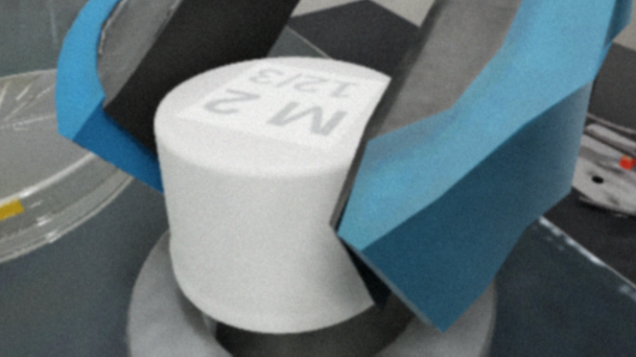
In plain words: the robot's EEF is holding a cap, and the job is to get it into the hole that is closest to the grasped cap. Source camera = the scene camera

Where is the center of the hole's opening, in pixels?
[314, 262]

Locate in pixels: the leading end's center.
[294, 233]

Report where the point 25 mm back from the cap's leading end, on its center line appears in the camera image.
[289, 109]

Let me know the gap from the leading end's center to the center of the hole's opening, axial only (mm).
10.1 mm

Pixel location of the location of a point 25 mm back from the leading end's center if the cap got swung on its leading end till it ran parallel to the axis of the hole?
[275, 117]

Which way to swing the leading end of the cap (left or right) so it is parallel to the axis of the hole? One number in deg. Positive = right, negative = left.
5

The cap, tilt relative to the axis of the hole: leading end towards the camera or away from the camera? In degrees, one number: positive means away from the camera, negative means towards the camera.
-4

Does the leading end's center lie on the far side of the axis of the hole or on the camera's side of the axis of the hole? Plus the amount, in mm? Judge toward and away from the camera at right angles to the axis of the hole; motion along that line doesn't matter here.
camera's side, 1.2 mm
